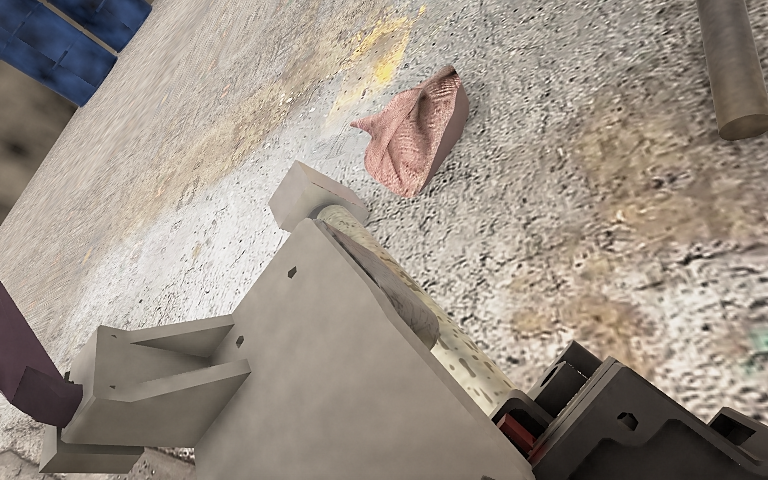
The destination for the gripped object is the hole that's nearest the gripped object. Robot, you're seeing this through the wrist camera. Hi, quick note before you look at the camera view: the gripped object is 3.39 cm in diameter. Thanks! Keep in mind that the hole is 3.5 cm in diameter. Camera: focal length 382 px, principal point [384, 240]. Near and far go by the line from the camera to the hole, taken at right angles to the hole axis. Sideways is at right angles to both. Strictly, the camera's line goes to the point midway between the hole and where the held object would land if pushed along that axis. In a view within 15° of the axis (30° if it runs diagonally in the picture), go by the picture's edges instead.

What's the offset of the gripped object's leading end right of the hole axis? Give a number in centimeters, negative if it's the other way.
0.63
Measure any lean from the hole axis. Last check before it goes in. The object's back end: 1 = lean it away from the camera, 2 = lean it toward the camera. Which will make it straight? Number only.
1
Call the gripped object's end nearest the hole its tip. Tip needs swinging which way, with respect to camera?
Toward the camera.
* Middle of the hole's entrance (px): [324, 220]
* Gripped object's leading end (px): [333, 222]
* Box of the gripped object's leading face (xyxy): [315, 204, 351, 239]
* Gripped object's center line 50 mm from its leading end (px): [349, 242]
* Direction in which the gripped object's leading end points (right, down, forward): [-0.37, -0.37, 0.85]
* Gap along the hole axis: 1.11 cm
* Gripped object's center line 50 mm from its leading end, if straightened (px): [353, 252]
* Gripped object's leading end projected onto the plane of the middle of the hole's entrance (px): [329, 216]
